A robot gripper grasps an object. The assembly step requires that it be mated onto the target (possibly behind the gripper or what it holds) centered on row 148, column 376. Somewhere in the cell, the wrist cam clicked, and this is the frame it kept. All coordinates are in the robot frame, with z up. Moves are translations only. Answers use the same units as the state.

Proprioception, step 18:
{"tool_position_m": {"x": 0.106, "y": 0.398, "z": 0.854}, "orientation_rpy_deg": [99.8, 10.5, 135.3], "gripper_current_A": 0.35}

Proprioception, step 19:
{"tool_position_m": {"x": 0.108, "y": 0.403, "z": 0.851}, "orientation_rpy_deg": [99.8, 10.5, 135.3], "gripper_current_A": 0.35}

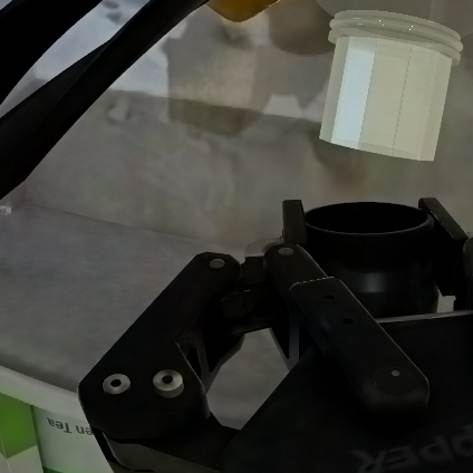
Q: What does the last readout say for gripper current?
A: 0.35 A
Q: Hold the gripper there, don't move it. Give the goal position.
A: {"x": 0.108, "y": 0.403, "z": 0.851}
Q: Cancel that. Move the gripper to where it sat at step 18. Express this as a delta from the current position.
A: {"x": -0.002, "y": -0.005, "z": 0.003}
